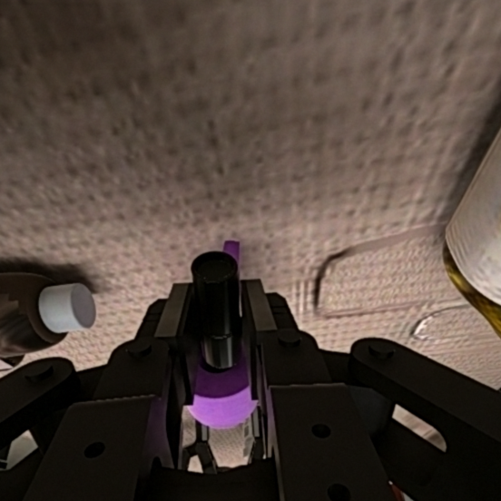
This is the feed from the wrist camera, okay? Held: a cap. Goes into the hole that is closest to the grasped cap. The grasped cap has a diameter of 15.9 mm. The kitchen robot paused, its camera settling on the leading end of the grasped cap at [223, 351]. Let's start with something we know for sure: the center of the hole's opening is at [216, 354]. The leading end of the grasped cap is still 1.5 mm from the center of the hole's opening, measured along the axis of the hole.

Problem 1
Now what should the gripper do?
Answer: Tilt the cap's rear end 6° toward the viewer, pivoting on its leading end. Move the cap 2.5 mm to the left. Then push it straight in.
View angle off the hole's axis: 28°
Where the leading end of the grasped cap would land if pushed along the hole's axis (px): [223, 353]
